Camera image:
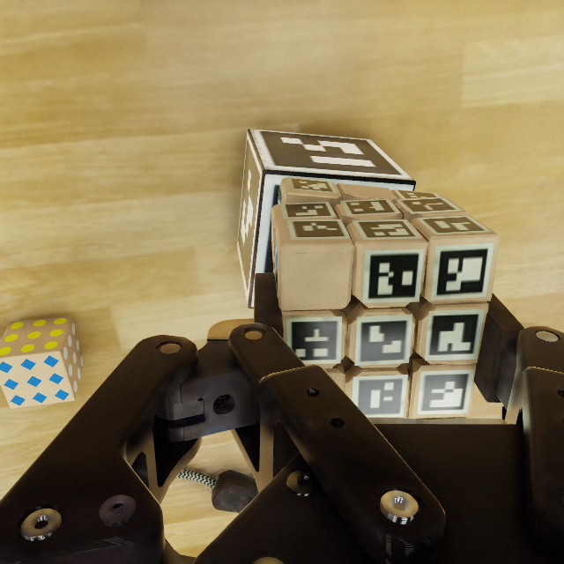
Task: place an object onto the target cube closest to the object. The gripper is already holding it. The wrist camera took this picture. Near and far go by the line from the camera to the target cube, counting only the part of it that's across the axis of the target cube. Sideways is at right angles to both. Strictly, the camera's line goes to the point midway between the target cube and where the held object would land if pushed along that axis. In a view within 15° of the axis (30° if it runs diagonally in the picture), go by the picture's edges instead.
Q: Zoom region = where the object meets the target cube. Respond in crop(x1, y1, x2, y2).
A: crop(160, 90, 490, 420)
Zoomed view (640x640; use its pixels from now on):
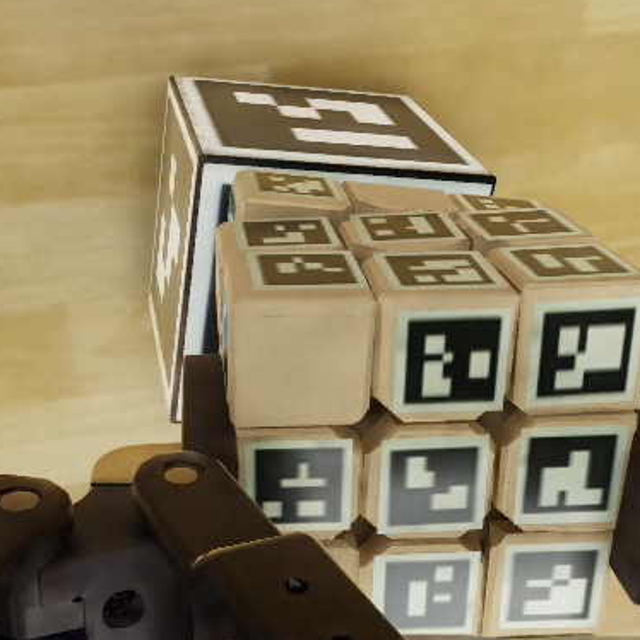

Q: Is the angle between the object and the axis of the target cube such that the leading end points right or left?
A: right

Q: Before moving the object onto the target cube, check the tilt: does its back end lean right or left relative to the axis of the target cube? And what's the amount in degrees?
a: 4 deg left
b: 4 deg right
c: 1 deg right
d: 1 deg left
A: a

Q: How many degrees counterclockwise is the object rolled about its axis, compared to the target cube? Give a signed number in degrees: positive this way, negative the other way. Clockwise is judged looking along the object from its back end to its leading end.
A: 0

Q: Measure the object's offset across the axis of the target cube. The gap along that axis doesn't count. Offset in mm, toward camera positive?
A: -3.6 mm

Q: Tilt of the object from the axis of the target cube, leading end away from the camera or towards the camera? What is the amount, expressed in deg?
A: away, 8 deg

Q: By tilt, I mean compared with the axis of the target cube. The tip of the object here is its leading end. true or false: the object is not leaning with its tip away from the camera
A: false

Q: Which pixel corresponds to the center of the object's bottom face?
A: (368, 329)

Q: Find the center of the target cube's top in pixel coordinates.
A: (327, 306)

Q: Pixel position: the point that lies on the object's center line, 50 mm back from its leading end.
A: (417, 462)

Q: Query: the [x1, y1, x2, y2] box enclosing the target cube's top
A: [168, 154, 500, 432]

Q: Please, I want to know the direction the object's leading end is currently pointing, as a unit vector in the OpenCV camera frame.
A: [-0.02, -0.42, 0.91]

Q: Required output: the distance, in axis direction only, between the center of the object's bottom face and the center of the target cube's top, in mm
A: 8.6 mm

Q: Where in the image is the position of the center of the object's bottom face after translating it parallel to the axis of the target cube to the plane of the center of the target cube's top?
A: (357, 309)

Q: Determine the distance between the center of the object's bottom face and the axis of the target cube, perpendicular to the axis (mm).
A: 6.0 mm
